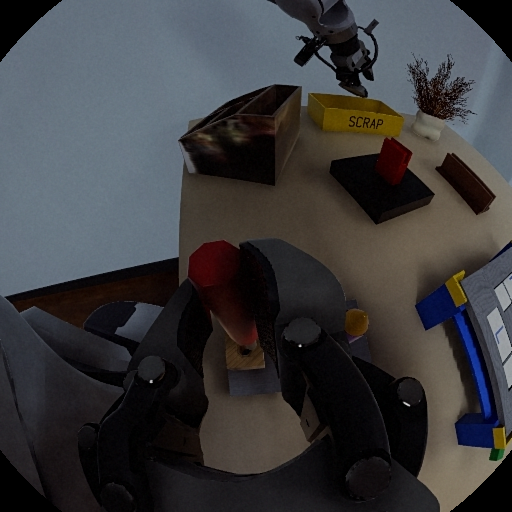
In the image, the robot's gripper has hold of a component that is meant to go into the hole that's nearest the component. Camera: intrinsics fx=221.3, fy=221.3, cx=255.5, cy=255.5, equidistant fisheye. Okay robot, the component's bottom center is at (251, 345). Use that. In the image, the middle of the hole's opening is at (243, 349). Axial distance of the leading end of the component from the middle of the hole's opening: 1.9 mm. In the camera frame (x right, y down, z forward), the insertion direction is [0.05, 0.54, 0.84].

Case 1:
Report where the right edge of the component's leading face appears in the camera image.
(256, 344)
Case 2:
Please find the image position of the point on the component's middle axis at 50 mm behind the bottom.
(242, 327)
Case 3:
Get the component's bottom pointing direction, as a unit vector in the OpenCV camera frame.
[0.08, 0.58, 0.81]
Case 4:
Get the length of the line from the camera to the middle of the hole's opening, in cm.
18.3 cm
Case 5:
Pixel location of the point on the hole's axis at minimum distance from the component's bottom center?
(243, 348)
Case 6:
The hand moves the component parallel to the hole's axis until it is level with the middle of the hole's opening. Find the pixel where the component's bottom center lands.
(251, 345)
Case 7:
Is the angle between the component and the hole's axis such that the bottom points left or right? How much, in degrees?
Right, 2 degrees
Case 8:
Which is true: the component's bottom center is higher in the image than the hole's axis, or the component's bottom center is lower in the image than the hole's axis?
Higher
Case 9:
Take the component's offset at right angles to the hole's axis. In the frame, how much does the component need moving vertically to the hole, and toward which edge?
3.1 mm, toward the bottom edge
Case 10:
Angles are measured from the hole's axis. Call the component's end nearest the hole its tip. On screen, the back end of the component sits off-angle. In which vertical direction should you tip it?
Down
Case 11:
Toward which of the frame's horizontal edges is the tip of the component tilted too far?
Toward the bottom edge
